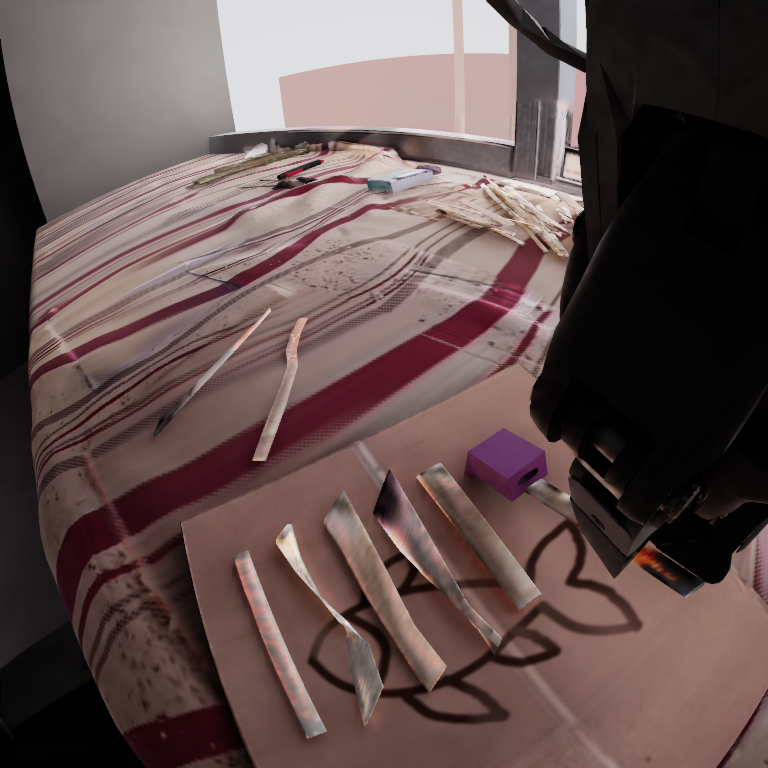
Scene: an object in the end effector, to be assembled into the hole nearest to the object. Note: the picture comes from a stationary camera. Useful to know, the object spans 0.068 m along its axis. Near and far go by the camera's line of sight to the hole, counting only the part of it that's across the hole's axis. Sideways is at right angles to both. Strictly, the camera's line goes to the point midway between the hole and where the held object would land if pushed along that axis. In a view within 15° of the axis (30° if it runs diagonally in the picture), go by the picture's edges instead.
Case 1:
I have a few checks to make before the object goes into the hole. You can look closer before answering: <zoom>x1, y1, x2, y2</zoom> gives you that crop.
<zoom>490, 440, 590, 540</zoom>
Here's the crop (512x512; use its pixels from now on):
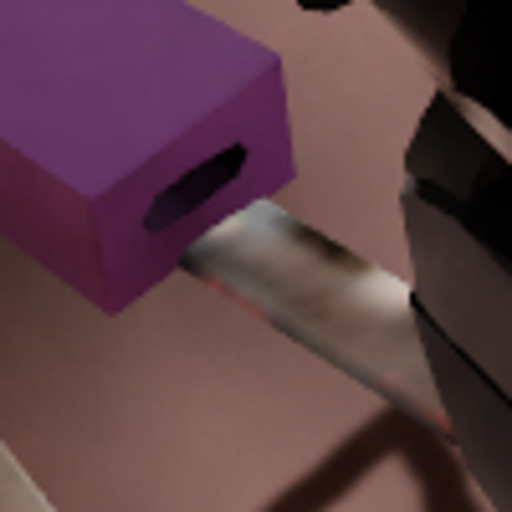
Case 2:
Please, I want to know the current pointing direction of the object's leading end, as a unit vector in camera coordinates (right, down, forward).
[-0.42, -0.27, 0.87]
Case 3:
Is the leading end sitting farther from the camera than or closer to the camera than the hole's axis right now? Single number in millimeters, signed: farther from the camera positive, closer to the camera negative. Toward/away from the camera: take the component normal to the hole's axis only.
+2.2
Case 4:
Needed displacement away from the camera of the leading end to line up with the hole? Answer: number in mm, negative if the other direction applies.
-2.2
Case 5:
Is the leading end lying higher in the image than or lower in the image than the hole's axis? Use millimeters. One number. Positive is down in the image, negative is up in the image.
+1.5
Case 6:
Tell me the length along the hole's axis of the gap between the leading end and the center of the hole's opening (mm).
2.4
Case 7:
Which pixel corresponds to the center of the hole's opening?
[195, 187]
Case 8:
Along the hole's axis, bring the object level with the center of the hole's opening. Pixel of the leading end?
[198, 216]
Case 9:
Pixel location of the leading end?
[221, 231]
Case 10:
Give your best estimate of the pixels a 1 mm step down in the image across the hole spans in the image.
14.8
